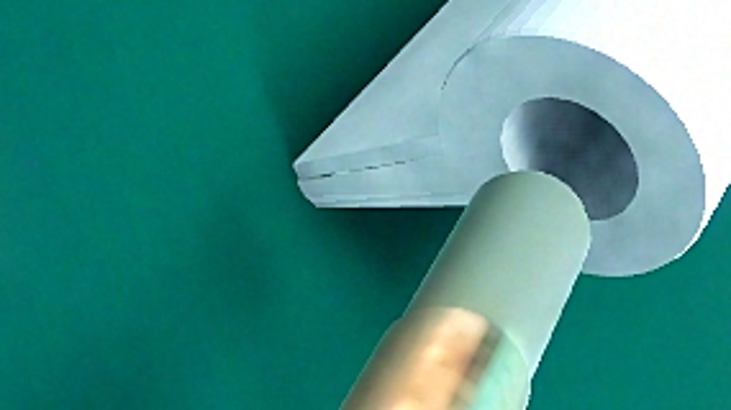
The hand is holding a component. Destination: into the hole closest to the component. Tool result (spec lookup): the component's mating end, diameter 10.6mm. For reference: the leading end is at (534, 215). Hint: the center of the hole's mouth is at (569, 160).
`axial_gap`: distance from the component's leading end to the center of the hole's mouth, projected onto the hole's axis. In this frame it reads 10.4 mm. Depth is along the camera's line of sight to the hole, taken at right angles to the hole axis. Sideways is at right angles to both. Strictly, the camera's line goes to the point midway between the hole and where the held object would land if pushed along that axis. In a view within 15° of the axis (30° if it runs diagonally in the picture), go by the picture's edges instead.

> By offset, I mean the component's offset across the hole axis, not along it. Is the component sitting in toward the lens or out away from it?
in
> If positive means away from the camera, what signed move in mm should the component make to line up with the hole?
+3.5 mm
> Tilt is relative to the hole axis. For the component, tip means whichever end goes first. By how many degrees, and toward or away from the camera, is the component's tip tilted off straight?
9.1 degrees, away from the camera.
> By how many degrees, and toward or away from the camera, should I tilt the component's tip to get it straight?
9.1 degrees, toward the camera.
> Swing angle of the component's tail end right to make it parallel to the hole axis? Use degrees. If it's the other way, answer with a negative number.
-5.2
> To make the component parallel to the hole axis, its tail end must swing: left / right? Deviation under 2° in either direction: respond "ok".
left
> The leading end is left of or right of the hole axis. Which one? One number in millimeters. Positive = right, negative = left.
0.3
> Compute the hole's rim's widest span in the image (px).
150 px
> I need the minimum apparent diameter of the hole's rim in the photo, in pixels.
106 px
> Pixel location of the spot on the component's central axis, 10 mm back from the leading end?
(493, 296)
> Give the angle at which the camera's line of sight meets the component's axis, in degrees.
39.1°
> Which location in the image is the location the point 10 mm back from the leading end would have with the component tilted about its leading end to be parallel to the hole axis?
(473, 302)
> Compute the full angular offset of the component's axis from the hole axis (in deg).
10.5°
